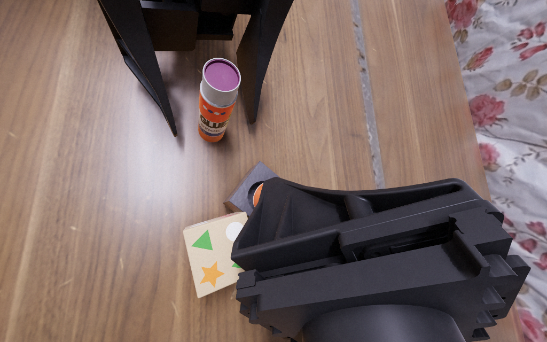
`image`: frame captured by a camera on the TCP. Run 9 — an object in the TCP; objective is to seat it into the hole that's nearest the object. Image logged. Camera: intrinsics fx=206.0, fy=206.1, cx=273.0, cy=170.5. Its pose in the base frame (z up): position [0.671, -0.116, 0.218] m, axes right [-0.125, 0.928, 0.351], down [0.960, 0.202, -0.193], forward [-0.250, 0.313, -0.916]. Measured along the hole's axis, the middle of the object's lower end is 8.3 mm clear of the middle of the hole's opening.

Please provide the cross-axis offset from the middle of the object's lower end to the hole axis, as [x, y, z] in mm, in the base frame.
[-0.9, 0.0, 0.0]
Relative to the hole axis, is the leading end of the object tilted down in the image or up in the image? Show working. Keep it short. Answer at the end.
Leading end at (265, 197)
10 mm back along its center line: (273, 200)
If it were straight, that would be at (269, 196)
The difference has a component of 5.0 px down in the image
At about 1.22 px/mm, that's 5.0 / 1.22 = 4.1 mm
Its tail end leans asin(4.1 / 10) = 24° that way, so its leading end points up in the image
Answer: Up
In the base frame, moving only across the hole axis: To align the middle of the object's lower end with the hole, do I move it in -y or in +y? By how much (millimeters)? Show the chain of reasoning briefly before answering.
Move down in the image ≈ -0.8 mm, along [0.92, 0.38, 0.00]
Move away from the camera ≈ 0.3 mm, along [-0.38, 0.92, 0.00]
y: -0.8 × 0.38 + 0.3 × 0.92 = 0.0 mm
Answer: 0.0 mm
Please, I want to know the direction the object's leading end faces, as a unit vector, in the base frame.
[-0.27, -0.40, -0.88]
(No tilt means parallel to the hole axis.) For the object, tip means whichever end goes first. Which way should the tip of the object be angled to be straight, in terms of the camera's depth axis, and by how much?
Away from the camera, 17°
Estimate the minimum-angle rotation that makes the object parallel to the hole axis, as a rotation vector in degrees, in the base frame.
[24, -16, 0]
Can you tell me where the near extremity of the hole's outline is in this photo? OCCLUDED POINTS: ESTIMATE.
(247, 200)
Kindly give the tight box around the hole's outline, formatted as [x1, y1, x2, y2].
[247, 181, 277, 213]
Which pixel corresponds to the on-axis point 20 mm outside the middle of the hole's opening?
(270, 194)
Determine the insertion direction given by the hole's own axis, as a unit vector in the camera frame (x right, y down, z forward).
[-0.35, 0.19, 0.92]
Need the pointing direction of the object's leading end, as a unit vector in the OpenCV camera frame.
[-0.64, -0.17, 0.75]
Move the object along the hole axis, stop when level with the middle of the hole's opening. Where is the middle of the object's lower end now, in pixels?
(263, 197)
